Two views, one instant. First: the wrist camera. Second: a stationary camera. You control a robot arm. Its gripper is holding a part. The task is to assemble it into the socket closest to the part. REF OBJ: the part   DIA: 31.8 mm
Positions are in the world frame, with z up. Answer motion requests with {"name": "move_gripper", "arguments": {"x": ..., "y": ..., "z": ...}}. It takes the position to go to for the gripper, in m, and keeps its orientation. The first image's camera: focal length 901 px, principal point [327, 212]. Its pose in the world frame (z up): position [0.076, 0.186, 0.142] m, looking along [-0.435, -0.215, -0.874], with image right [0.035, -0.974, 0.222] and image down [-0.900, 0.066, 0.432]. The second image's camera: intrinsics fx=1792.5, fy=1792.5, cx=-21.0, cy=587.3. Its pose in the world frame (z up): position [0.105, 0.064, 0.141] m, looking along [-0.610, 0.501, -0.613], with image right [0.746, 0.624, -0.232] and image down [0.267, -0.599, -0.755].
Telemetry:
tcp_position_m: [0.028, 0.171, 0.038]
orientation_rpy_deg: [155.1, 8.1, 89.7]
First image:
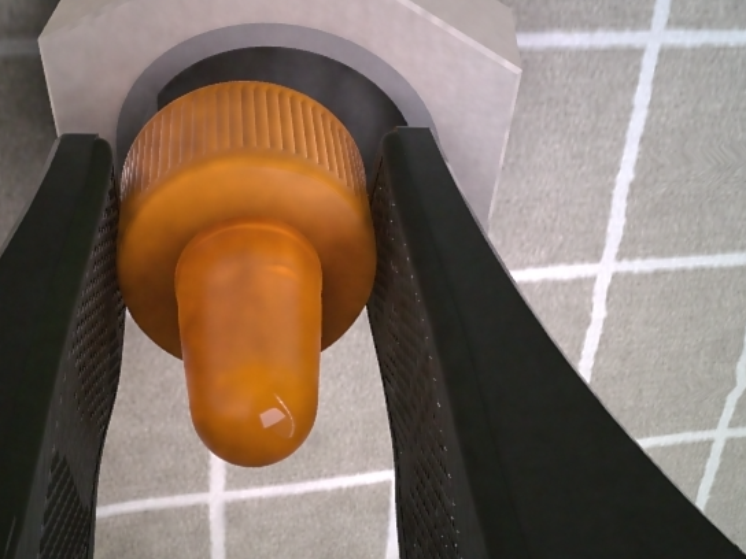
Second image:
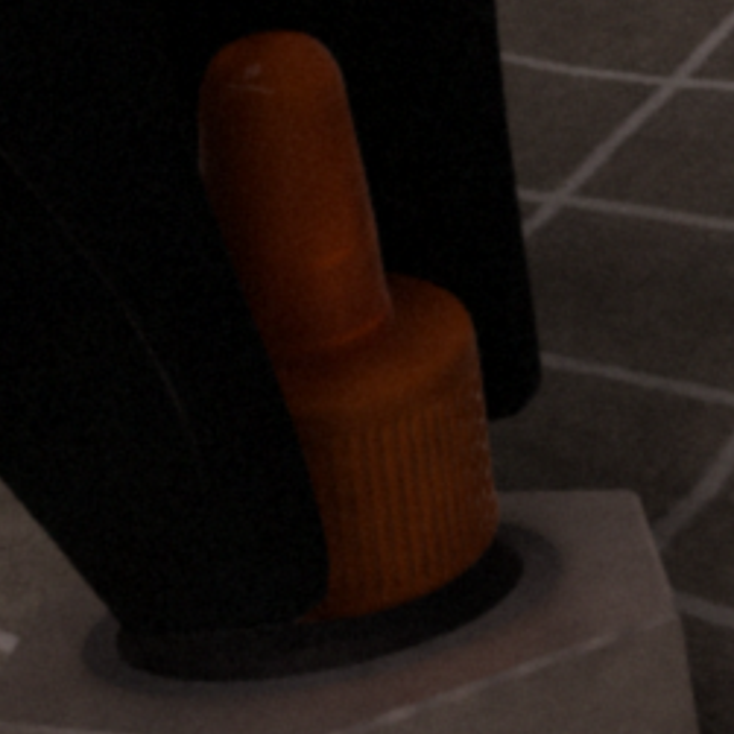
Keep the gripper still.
{"name": "move_gripper", "arguments": {"x": 0.028, "y": 0.171, "z": 0.038}}
